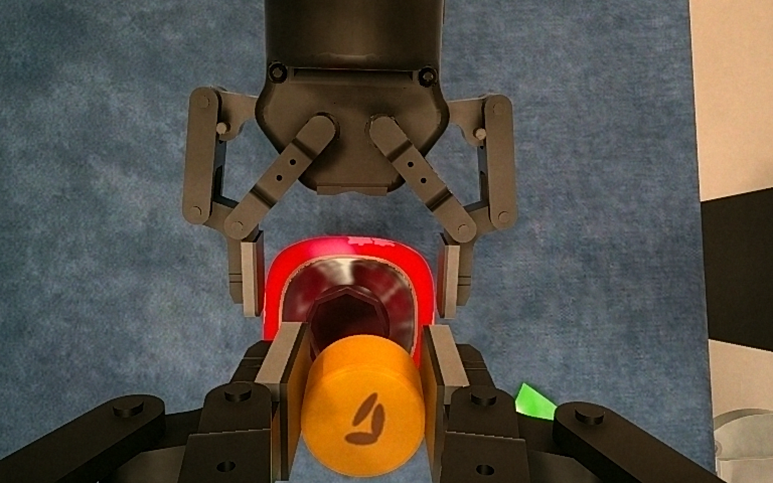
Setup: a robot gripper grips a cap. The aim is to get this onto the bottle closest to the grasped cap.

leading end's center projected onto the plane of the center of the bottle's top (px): [364, 379]
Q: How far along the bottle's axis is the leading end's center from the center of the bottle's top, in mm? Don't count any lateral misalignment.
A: Can't tell exactly when looking along the axis: probably 1 to 20 mm. A side view would settle it.
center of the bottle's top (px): [345, 332]
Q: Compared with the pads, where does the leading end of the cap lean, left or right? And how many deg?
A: 1° left
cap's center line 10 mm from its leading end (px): [363, 407]
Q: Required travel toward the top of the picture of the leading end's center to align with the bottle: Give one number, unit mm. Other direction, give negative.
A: +13
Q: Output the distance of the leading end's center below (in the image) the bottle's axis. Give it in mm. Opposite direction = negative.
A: +13
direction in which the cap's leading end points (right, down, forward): [-0.03, -0.24, 0.97]
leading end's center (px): [364, 387]
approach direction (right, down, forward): [-0.04, 0.05, 1.00]
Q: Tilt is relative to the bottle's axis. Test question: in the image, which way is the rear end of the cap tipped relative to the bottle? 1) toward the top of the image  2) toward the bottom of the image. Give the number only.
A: 2
